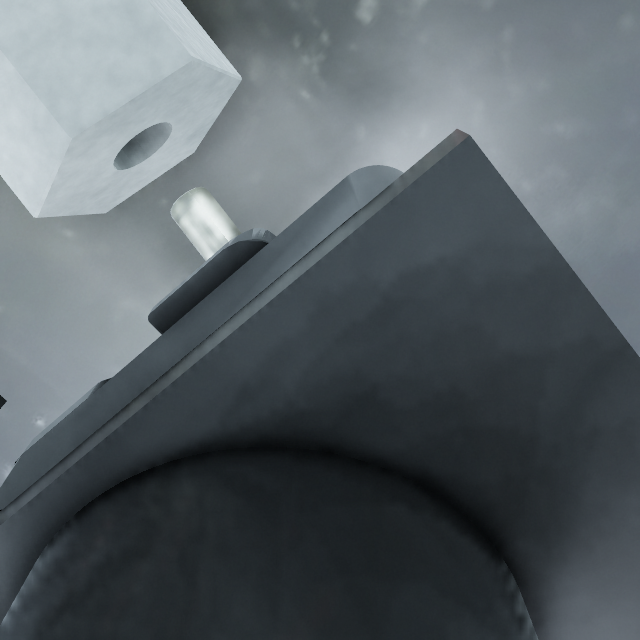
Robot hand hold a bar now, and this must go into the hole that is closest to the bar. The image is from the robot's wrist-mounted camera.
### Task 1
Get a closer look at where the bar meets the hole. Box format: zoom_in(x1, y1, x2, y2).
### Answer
zoom_in(90, 80, 290, 280)
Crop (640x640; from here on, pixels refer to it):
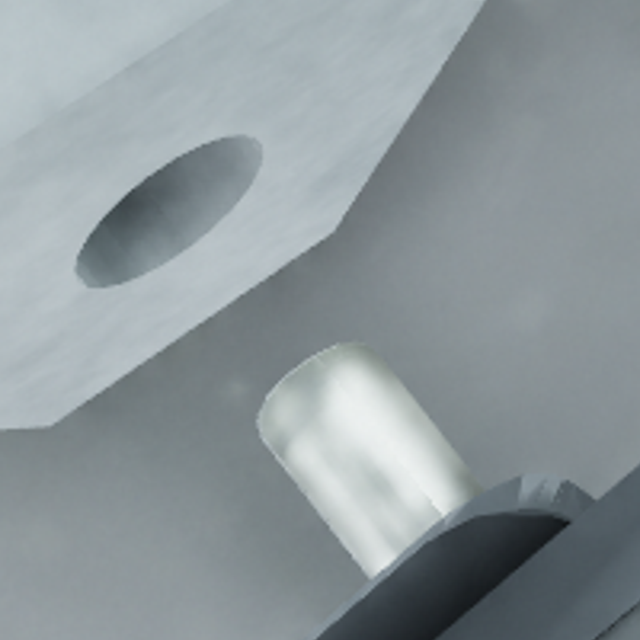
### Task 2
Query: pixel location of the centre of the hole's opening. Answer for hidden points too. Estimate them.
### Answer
[170, 213]
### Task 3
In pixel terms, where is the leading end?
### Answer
[309, 381]
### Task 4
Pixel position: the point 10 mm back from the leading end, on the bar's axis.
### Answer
[387, 481]
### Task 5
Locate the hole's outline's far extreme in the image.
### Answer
[194, 243]
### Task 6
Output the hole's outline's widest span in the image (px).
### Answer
230 px
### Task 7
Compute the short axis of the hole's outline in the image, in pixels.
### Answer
82 px
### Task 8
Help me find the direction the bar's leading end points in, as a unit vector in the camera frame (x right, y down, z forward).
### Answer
[-0.61, -0.78, 0.08]
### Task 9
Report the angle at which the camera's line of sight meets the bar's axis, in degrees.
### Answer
71°
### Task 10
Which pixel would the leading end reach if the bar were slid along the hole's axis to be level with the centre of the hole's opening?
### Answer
[188, 229]
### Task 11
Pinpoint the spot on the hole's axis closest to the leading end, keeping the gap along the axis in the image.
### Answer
[294, 370]
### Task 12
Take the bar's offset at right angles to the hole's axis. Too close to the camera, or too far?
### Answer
Too far.
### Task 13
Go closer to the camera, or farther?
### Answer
Closer.
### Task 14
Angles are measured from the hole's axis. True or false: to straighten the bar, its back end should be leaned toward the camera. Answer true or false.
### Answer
false
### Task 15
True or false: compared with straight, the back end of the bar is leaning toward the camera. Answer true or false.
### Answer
true
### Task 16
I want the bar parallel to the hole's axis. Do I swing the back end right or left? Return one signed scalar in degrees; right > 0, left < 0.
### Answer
0
